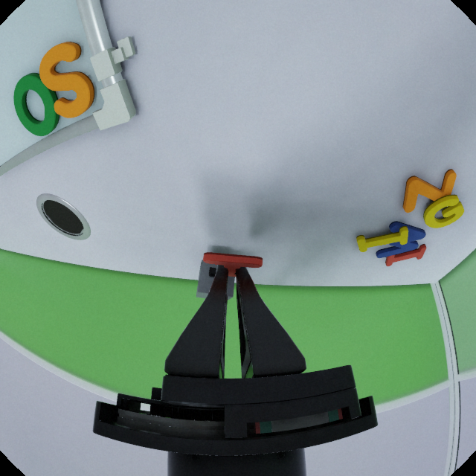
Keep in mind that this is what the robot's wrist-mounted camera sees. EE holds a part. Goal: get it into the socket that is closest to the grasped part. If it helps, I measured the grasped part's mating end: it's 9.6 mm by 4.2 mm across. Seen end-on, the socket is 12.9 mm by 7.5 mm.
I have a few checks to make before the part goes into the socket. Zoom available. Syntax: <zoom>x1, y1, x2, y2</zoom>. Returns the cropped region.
<zoom>190, 220, 290, 320</zoom>
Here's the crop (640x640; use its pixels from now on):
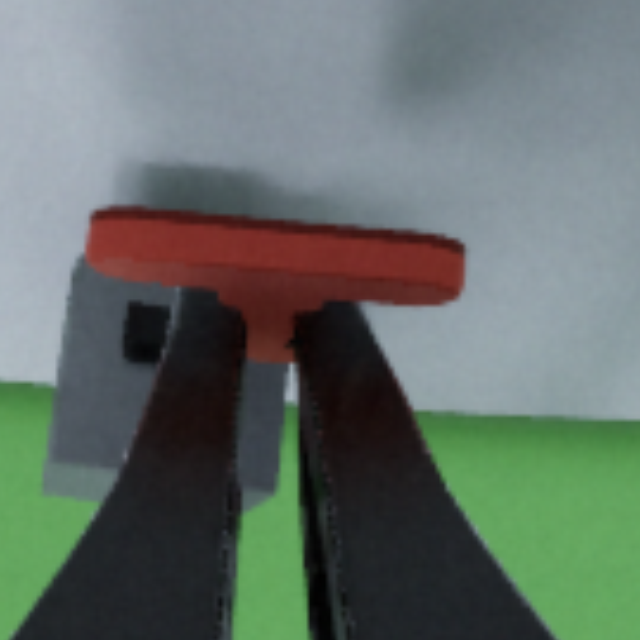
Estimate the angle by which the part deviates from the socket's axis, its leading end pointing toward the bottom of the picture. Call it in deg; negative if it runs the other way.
-2
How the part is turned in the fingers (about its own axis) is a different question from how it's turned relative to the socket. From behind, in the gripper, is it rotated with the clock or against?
with
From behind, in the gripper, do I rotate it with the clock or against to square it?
against
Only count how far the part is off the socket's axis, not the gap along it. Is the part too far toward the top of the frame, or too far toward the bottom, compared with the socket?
Too far toward the bottom
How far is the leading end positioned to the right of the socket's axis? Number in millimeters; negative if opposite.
7.8
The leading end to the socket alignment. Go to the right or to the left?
Left
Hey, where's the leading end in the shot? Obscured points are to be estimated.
(267, 344)
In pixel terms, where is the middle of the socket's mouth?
(175, 338)
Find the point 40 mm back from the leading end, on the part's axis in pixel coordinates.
(271, 256)
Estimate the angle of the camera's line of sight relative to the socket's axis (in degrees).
15°
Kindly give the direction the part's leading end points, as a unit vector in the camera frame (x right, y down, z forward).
[-0.03, 0.34, 0.94]
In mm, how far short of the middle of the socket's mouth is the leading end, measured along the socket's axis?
Unclear from nearly end-on: probably 8 to 26 mm. A look from the side would help.
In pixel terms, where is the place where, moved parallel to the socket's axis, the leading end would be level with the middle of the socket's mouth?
(238, 377)
